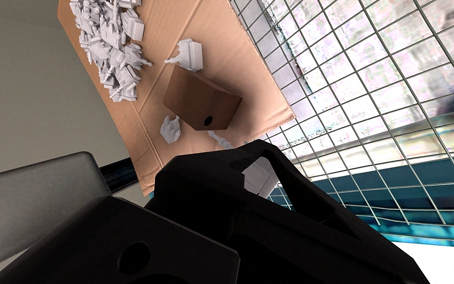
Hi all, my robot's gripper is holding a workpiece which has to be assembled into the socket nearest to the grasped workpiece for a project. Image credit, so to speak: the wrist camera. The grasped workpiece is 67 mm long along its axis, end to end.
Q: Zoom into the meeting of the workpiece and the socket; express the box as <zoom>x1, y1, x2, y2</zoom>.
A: <zoom>160, 80, 260, 180</zoom>
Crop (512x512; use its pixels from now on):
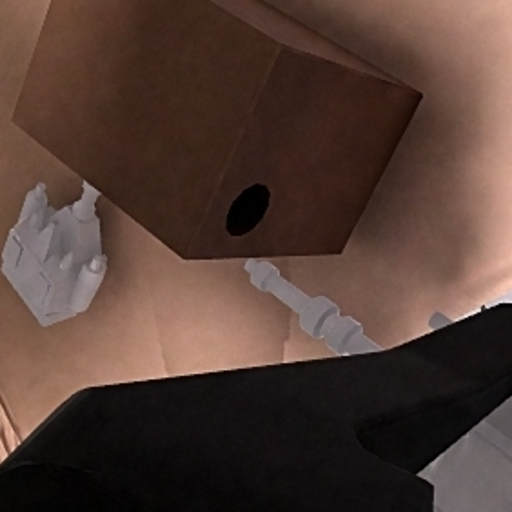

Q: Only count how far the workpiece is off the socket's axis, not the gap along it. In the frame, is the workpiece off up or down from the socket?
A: down

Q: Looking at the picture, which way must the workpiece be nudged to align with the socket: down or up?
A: Up

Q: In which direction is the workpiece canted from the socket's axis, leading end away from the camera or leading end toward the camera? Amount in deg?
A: away, 1°

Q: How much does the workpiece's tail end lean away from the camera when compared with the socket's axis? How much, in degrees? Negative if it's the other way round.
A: -1
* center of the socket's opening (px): x=248, y=210
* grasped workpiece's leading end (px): x=248, y=264
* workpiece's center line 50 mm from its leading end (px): x=496, y=450
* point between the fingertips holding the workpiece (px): x=494, y=424
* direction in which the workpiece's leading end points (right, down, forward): [-0.74, -0.54, 0.40]
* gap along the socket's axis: 6 mm
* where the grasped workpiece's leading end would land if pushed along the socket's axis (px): x=222, y=243
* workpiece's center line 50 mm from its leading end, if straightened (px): x=495, y=454
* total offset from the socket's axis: 7 mm
